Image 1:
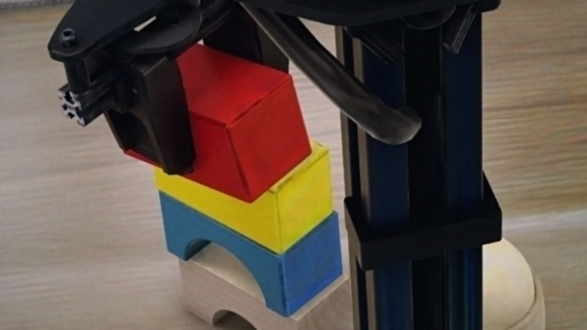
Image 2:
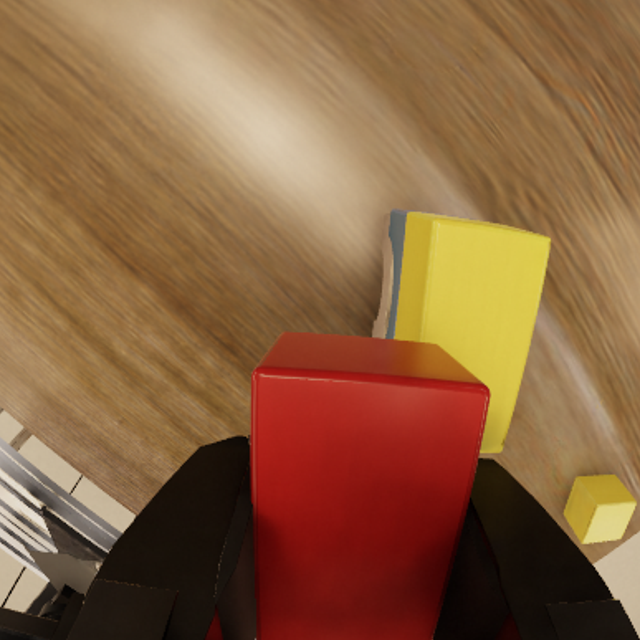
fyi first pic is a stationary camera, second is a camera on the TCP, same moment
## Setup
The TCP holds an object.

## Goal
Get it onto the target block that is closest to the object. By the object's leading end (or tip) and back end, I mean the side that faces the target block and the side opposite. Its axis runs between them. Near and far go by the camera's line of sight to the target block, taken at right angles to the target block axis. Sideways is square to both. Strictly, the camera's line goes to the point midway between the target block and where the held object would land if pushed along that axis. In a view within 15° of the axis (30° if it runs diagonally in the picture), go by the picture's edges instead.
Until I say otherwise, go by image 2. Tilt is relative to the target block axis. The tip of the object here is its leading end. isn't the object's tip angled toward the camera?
no
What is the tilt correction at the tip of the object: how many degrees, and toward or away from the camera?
9° toward the camera
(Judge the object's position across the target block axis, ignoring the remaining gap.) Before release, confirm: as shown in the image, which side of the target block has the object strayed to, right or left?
Left
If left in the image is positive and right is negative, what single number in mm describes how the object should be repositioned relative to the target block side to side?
-38.5 mm
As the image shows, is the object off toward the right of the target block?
No
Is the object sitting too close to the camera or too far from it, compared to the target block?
Too far
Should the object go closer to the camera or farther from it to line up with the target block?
Closer
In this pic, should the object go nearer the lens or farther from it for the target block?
Nearer
